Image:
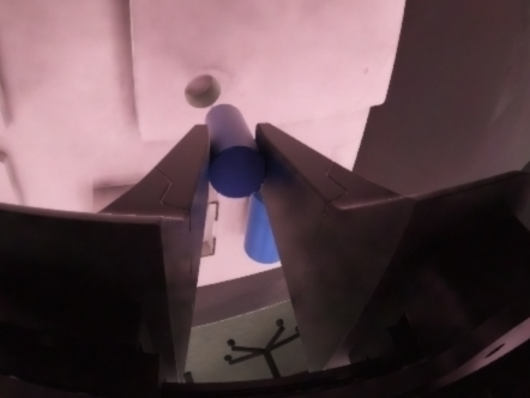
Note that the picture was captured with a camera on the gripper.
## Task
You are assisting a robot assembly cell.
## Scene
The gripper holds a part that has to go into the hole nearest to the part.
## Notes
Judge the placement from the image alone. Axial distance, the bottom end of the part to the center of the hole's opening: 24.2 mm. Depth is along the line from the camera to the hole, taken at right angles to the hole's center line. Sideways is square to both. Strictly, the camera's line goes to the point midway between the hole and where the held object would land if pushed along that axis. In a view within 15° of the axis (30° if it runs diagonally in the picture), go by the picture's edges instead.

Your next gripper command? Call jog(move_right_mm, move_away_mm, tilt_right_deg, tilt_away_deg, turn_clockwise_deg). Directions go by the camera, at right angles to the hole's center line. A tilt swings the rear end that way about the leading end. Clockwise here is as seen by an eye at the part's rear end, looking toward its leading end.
jog(-1.0, -3.1, 5, 21, 0)
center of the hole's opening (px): (203, 91)
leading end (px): (224, 122)
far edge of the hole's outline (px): (211, 105)
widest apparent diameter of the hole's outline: 37 px
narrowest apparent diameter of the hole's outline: 32 px
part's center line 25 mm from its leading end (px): (229, 143)
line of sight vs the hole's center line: 31.0 degrees
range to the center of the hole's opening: 16.0 cm
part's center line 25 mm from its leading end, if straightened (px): (246, 158)
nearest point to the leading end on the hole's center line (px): (218, 118)
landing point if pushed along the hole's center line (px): (207, 95)
